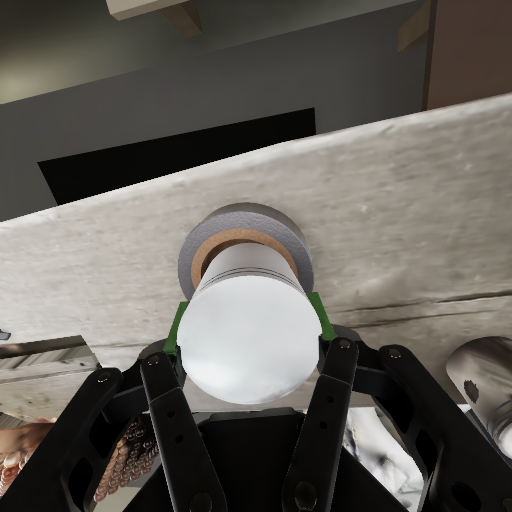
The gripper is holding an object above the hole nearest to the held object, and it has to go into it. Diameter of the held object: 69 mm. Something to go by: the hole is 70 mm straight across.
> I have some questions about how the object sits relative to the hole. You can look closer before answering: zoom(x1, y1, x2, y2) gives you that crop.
zoom(120, 210, 390, 480)
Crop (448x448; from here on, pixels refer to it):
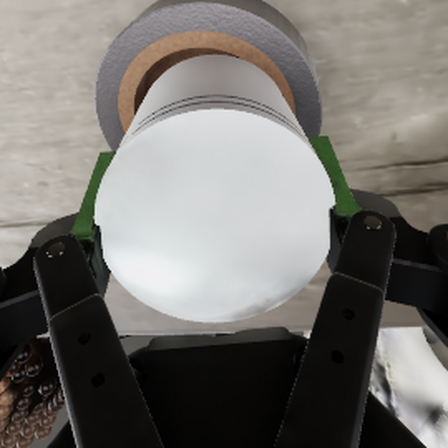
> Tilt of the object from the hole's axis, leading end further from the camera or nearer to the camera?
Further
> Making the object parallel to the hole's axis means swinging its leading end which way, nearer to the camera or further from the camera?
Nearer
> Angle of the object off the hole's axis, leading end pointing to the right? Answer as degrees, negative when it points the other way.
-5.2
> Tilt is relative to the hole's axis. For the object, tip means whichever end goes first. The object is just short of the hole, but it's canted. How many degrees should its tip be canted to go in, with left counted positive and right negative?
-5.2°
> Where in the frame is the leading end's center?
(214, 128)
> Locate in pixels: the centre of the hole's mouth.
(205, 115)
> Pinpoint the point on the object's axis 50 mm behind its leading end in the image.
(215, 182)
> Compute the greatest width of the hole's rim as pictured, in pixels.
146 px
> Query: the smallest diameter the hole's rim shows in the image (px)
125 px
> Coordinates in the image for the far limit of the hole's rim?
(190, 171)
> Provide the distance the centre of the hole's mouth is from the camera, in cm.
20.0 cm
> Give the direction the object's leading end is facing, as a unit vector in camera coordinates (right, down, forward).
[-0.03, -0.25, 0.97]
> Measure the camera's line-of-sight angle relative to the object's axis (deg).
21.5 degrees
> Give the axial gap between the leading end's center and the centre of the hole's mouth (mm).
9.9 mm
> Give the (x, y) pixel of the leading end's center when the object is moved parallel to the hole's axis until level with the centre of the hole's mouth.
(217, 117)
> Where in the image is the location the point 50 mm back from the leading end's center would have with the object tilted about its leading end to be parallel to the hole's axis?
(195, 203)
